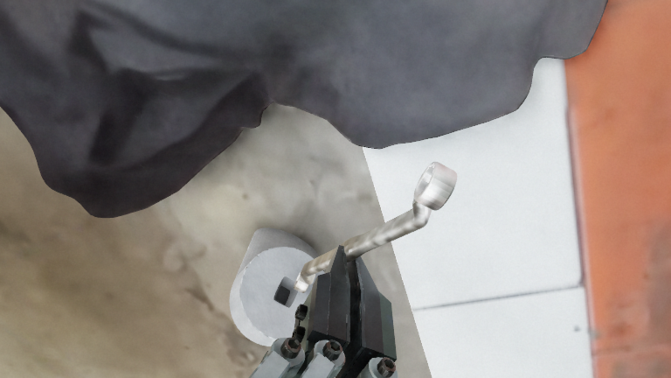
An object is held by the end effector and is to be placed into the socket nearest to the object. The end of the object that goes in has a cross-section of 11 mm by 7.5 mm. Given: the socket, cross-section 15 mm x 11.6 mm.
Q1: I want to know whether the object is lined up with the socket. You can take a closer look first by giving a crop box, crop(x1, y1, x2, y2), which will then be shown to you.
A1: crop(250, 250, 350, 350)
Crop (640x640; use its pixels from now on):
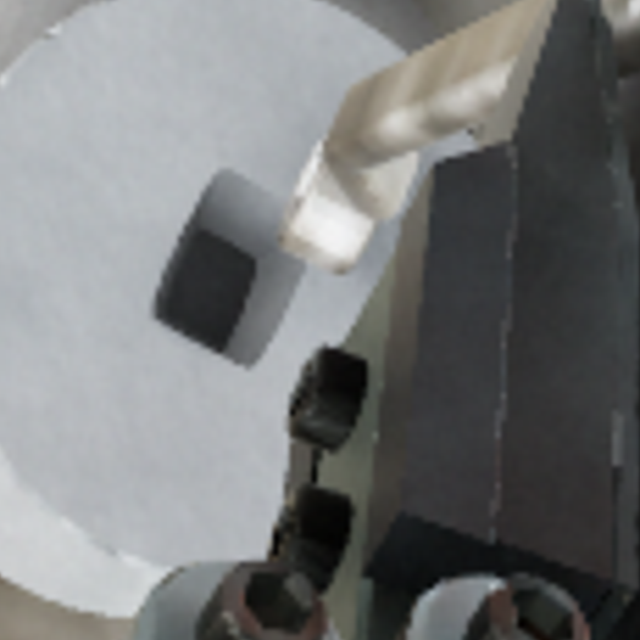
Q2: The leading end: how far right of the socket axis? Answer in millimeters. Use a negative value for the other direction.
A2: 6.9
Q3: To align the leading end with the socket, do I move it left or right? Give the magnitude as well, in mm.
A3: 6.9 mm left
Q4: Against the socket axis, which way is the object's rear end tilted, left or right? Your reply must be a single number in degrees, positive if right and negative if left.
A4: -2
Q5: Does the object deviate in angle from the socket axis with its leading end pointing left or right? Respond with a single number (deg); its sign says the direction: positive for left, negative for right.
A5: -2
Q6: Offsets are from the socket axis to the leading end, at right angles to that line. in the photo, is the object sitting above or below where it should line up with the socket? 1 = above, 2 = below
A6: 1
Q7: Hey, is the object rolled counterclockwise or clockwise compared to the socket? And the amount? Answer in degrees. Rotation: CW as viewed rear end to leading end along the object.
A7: 2° counterclockwise
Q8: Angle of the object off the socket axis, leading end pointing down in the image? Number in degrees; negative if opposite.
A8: -5
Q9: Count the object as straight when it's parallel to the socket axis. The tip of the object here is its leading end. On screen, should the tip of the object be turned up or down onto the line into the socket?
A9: down
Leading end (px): [321, 213]
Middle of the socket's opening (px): [236, 267]
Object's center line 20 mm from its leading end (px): [392, 181]
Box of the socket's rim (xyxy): [142, 161, 326, 376]
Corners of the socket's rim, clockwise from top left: [215, 161], [326, 223], [257, 376], [142, 313]
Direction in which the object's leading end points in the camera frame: [-0.36, 0.30, 0.88]
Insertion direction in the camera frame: [-0.39, 0.37, 0.84]
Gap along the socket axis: 2.5 mm
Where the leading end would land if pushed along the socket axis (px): [312, 219]
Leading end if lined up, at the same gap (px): [244, 262]
